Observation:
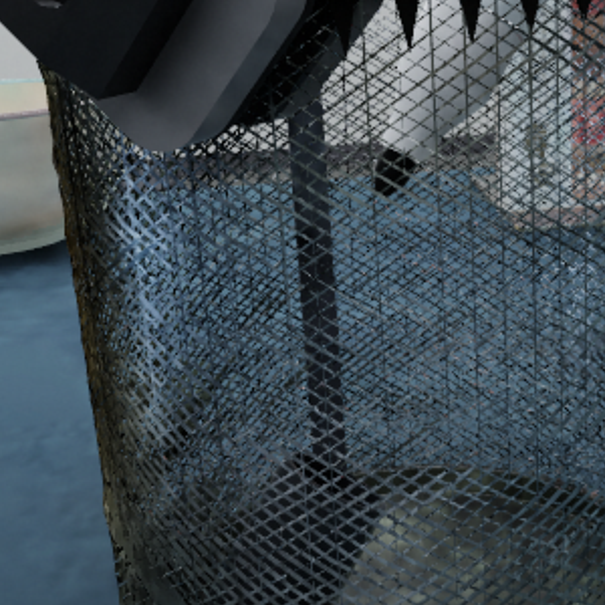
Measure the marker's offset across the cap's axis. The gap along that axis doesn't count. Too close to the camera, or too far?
Too far.
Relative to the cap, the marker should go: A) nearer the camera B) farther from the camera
A
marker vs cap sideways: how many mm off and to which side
12.3 mm, left
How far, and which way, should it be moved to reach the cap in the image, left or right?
12.3 mm right
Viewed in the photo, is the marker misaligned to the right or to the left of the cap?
Left
